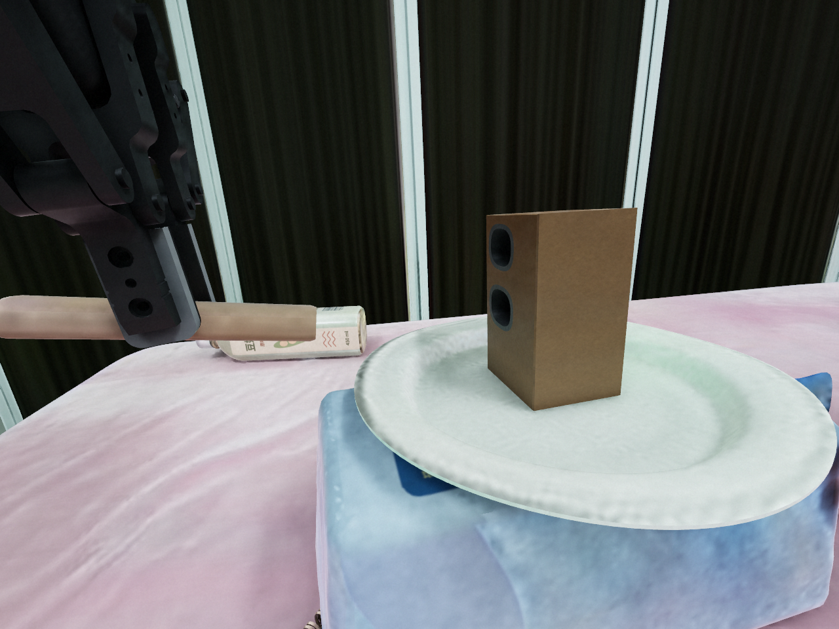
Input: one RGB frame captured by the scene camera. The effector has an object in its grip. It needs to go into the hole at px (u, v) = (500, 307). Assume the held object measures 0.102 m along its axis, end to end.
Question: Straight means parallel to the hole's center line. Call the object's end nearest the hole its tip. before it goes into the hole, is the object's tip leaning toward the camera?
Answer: no

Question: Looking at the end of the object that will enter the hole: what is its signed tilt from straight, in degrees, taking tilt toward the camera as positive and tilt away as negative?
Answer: -5°

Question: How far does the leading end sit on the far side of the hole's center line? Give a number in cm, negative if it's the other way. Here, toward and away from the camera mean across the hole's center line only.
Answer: -1.11

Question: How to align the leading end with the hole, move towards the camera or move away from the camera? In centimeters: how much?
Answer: away, 1.11 cm

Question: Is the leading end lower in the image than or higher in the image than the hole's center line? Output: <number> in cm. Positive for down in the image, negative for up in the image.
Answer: -0.25

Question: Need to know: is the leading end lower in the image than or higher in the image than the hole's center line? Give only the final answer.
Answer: higher

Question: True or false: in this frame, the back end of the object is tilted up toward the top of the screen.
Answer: True

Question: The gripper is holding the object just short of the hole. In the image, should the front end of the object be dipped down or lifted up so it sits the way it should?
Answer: up

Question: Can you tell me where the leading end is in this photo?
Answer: [315, 323]

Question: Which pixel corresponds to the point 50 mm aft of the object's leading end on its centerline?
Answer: [177, 320]

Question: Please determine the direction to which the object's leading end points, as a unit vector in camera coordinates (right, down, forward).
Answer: [0.96, 0.03, 0.28]

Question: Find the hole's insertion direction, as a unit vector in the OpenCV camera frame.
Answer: [0.97, -0.11, 0.21]

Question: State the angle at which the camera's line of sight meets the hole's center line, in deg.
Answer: 66°

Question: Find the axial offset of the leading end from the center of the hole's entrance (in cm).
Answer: 8.69 cm

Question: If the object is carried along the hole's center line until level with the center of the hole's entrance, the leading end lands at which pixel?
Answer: [509, 301]

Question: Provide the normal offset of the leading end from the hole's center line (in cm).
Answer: 1.13 cm
